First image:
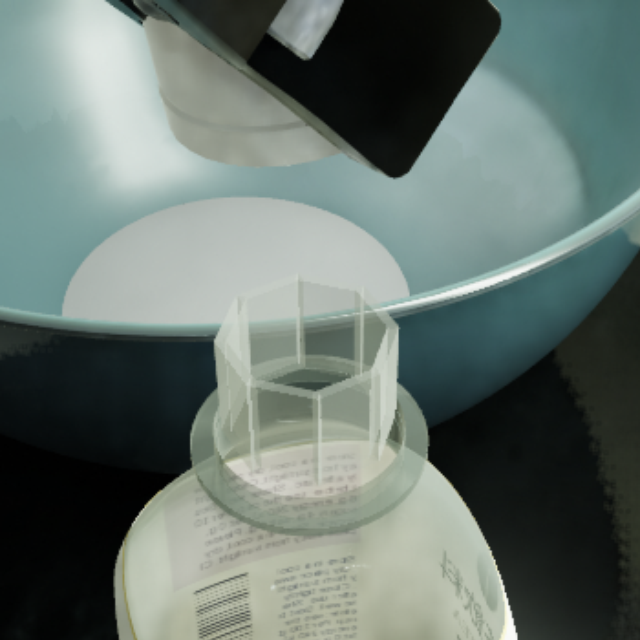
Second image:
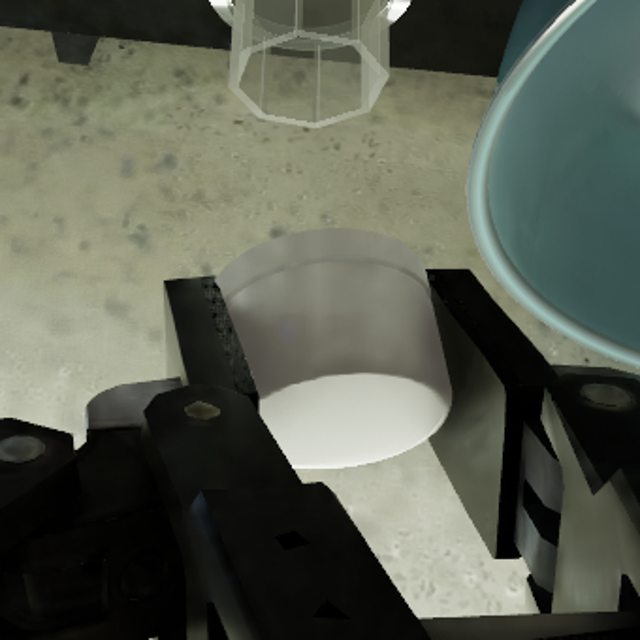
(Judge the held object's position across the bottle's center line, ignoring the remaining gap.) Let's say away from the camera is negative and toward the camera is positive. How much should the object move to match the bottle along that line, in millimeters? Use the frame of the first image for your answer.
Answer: +1.8 mm
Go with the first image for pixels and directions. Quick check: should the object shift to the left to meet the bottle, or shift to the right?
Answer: It should shift to the right.
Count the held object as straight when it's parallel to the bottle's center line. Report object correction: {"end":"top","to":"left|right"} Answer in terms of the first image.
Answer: {"end":"top","to":"right"}
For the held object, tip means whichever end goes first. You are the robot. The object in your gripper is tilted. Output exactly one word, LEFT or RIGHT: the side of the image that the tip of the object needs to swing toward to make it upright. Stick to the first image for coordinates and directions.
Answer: LEFT
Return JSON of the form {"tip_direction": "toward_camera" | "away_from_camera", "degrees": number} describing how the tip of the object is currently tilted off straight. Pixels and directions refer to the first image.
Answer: {"tip_direction": "toward_camera", "degrees": 4}
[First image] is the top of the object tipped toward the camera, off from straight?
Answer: no
